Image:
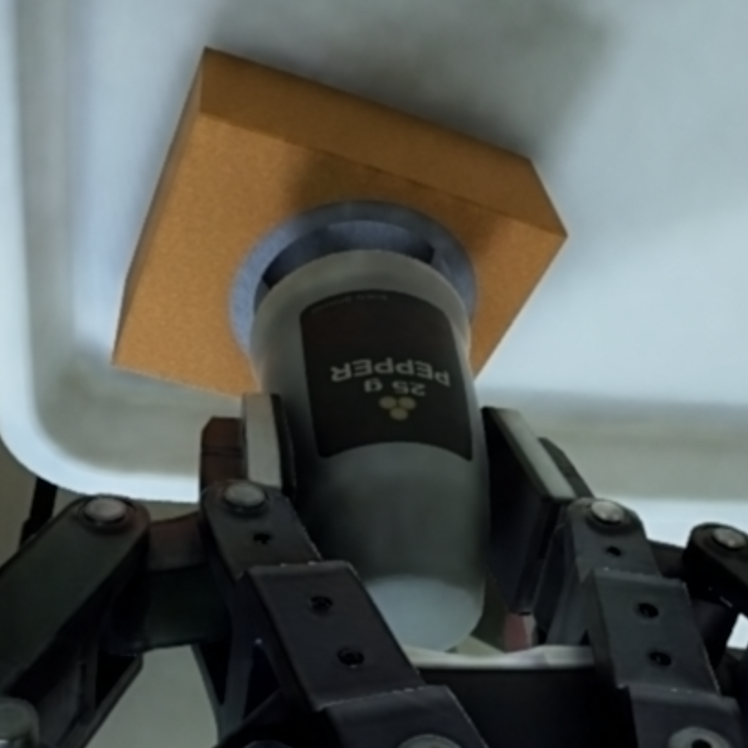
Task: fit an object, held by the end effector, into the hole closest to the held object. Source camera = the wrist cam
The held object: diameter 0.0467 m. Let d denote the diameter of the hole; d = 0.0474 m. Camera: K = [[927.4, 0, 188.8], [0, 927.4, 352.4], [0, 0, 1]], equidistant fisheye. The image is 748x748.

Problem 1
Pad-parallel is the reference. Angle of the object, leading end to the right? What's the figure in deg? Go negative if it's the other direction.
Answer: -0.4
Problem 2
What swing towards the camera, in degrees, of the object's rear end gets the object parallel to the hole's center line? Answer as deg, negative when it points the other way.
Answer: 0.0
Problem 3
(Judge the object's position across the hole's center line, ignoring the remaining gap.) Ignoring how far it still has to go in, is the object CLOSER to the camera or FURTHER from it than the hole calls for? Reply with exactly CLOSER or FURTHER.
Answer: CLOSER
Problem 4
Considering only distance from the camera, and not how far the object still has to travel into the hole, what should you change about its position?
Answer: Move it farther from the camera
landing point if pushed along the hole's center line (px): (350, 283)
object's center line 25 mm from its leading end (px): (370, 424)
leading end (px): (359, 339)
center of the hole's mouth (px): (354, 307)
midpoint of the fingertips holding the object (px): (373, 443)
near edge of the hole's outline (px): (341, 222)
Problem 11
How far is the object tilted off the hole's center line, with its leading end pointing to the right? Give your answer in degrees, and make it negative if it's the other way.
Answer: 0.1
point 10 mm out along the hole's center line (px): (358, 334)
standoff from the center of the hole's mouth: 19.9 mm
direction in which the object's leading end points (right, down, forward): [0.05, -0.65, 0.76]
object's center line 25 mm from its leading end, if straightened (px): (370, 424)
